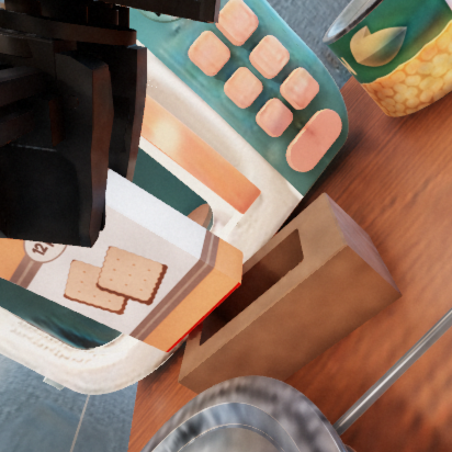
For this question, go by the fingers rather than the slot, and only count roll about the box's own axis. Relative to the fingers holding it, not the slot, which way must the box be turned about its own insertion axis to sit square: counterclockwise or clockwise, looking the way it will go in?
Counterclockwise

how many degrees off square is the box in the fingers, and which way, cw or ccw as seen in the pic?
6° cw

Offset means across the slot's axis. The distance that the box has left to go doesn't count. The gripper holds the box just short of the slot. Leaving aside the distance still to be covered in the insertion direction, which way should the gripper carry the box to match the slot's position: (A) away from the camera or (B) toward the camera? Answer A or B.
B

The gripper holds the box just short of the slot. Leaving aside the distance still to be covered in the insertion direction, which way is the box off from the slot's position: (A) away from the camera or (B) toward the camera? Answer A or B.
A

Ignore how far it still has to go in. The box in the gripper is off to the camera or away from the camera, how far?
Away from the camera, 13.8 mm.

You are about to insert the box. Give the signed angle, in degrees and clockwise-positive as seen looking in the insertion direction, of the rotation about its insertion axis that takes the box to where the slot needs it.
-5°

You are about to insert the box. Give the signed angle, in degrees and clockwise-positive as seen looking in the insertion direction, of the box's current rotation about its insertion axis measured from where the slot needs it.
+5°

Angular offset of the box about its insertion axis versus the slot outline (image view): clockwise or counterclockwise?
clockwise

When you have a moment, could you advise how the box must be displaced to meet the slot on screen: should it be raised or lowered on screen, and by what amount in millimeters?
Raised, 14.3 mm

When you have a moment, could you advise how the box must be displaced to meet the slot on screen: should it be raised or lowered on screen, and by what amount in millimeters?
Raised, 14.3 mm

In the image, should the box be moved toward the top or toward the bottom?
Top

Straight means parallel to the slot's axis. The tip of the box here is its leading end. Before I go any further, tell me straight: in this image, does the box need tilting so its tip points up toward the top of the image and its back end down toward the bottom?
No
